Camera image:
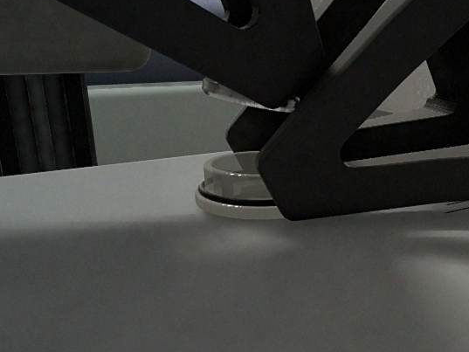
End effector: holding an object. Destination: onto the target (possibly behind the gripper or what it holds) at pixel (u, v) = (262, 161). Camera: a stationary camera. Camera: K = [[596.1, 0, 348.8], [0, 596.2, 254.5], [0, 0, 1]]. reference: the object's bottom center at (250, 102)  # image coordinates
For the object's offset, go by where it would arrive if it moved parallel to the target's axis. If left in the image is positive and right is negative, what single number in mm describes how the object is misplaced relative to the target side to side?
+2.3 mm
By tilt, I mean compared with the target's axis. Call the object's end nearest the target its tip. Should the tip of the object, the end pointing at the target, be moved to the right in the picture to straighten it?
Yes
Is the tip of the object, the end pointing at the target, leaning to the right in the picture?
No
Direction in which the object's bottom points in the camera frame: [-0.21, 0.94, 0.28]
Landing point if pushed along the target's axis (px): (252, 162)
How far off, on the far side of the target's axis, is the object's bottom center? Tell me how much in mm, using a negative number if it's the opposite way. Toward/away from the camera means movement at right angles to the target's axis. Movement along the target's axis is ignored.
-0.5
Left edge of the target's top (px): (203, 162)
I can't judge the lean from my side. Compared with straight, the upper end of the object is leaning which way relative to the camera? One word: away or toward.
away
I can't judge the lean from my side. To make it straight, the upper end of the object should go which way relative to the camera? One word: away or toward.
toward
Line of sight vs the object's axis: 86 degrees
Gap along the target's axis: 12.7 mm
